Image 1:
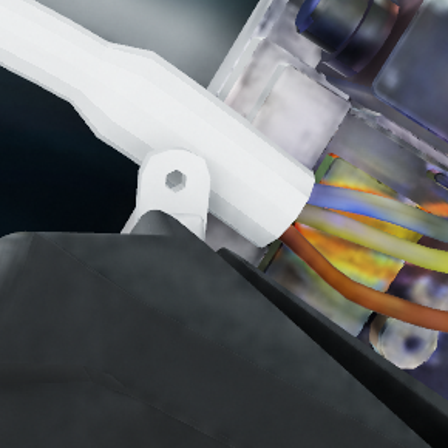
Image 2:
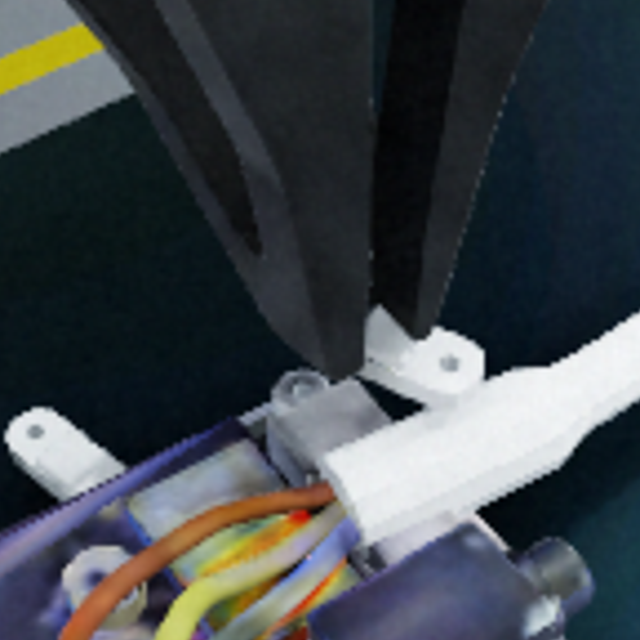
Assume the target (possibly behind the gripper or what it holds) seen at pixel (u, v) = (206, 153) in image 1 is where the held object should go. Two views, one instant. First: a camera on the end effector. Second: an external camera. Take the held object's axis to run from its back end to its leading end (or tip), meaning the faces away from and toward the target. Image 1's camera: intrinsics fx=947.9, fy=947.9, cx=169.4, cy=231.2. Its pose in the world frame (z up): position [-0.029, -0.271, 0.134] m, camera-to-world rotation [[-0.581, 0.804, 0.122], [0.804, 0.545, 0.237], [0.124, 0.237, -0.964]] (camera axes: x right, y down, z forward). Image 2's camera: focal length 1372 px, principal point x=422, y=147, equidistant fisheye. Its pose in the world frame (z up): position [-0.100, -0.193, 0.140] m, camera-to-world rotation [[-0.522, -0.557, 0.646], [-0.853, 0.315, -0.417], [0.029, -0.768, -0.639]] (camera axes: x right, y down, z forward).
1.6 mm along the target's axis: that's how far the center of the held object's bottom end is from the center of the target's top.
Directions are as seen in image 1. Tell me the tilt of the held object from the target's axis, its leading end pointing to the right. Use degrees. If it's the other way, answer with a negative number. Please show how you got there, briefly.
Leading end at x=166, y=236
10 mm back along its center line: x=180, y=256
If it were straight, that would be at x=178, y=258
The difference has a component of 2.0 px to the right
At about 9.32 px/mm, that's 2.0 / 9.32 = 0.2 mm
Its back end leans asin(0.2 / 10) = 1° that way, so its leading end points to the left
So: -1
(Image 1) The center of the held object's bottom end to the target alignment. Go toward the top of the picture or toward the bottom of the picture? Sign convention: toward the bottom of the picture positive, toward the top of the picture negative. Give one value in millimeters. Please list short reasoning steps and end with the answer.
Leading end at x=166, y=236, target at x=206, y=153
Gap along the axis ≈ 1.6 mm
Pushed straight on, it lands at x=165, y=232
Its miss has a component of 78.2 px toward the bottom of the picture
Scale that way ≈ 8.36 px/mm
Offset = 78.2 / 8.36 = 9.4 mm
So: -9.4
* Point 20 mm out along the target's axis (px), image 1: x=239, y=186
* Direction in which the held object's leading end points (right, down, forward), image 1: [-0.15, -0.22, 0.97]
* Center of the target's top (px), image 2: x=453, y=425
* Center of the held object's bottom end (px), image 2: x=390, y=356
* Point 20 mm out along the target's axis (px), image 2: x=462, y=293
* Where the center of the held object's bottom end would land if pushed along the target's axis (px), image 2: x=390, y=366
